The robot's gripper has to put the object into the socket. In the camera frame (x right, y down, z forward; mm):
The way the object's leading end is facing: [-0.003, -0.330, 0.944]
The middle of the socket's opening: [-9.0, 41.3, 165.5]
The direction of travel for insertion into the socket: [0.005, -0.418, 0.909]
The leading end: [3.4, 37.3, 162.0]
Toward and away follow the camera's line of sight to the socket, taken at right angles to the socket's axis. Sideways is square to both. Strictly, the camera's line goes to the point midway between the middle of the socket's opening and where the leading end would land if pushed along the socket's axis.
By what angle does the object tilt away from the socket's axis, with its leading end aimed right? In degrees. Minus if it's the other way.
0

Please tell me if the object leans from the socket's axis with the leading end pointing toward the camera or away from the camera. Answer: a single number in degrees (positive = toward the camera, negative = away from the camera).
-5

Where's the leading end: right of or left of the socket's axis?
right

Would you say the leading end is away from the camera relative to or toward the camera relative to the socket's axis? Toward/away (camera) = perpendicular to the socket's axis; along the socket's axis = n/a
toward
